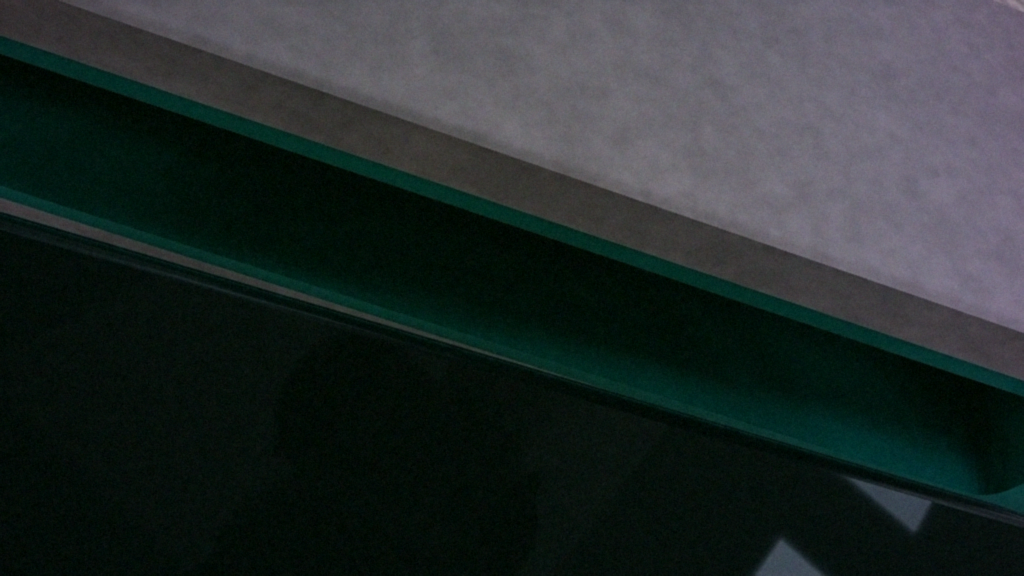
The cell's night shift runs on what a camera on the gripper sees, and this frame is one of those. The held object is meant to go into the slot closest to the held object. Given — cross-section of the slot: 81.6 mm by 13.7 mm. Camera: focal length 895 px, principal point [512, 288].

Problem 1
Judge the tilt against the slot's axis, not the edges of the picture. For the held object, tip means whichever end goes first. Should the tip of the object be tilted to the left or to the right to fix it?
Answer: The tip should be tilted to the right.
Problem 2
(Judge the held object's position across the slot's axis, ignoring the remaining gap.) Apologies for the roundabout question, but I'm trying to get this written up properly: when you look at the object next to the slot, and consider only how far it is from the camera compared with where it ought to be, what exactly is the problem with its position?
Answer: It's too close to the camera
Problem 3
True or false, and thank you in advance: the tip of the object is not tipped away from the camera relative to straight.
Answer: False
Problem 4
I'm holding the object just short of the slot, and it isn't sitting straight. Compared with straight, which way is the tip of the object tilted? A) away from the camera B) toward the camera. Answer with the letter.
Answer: A
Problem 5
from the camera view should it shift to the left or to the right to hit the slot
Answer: to the left
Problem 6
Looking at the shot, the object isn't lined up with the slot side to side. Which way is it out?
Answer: Right
